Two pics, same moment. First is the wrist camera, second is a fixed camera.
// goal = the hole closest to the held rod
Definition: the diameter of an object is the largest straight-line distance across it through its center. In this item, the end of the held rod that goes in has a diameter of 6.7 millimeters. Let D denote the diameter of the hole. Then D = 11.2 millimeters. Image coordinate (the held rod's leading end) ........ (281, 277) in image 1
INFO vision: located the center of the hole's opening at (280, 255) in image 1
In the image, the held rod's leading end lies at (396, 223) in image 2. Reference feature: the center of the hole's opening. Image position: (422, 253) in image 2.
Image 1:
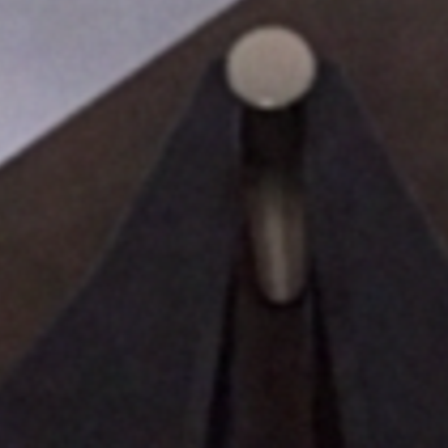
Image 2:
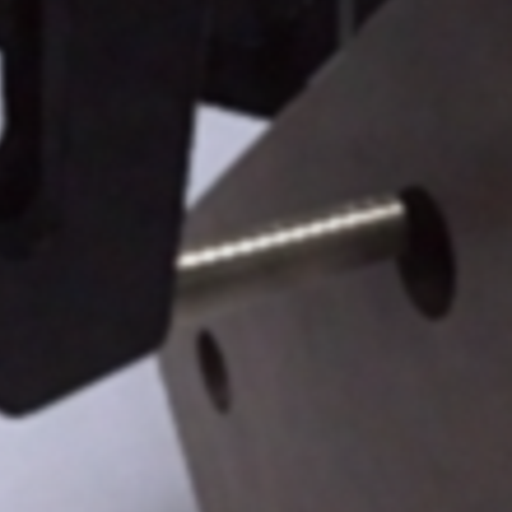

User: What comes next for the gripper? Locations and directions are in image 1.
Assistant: Move the held rod 3.3 mm to the far side. Then guide it straight in.
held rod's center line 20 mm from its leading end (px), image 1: (276, 183)
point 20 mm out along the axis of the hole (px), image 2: (195, 320)
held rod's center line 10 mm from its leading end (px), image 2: (280, 256)
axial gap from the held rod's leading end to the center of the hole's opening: 2.3 mm
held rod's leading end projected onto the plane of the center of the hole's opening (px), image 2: (423, 215)
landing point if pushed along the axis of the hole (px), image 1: (282, 287)
